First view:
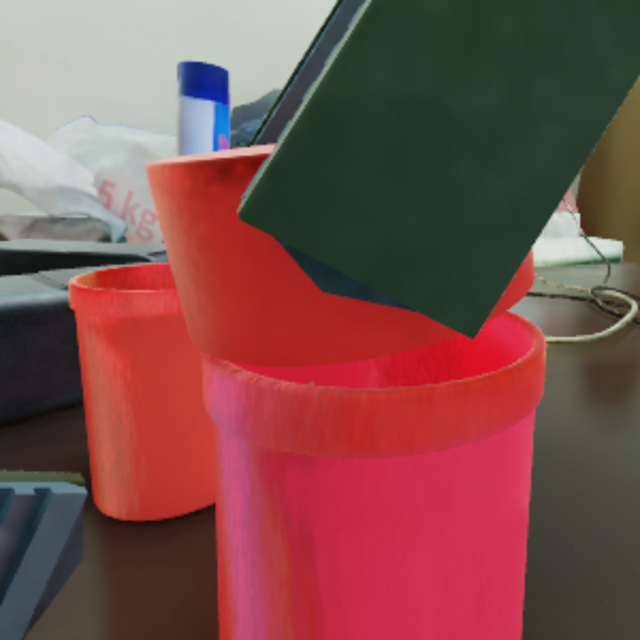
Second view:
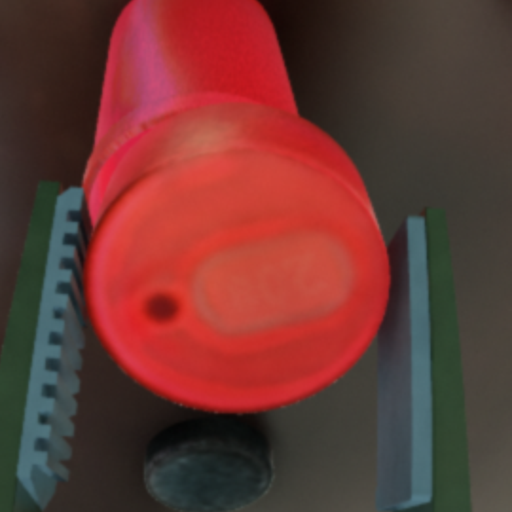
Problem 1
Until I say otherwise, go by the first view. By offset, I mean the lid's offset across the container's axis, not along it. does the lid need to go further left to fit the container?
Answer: no
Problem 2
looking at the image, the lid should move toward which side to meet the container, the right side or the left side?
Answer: the right side
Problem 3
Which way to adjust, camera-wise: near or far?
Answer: Near.
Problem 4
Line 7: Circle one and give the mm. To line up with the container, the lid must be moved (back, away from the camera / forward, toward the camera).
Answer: Forward, toward the camera, 5.5 mm
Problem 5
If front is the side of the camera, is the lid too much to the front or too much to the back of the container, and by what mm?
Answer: Too much to the back, 5.5 mm.
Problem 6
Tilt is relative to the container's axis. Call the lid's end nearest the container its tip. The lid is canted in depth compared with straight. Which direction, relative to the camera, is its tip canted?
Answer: Away from the camera
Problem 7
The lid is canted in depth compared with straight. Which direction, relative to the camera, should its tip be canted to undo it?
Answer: Toward the camera
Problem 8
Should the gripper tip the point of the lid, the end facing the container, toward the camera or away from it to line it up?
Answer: Toward the camera
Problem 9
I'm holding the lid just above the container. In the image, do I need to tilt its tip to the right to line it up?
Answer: No
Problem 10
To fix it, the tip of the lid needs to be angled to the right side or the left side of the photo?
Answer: It needs to be angled to the left side.
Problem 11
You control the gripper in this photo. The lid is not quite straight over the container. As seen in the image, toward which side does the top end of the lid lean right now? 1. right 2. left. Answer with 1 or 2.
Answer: 2
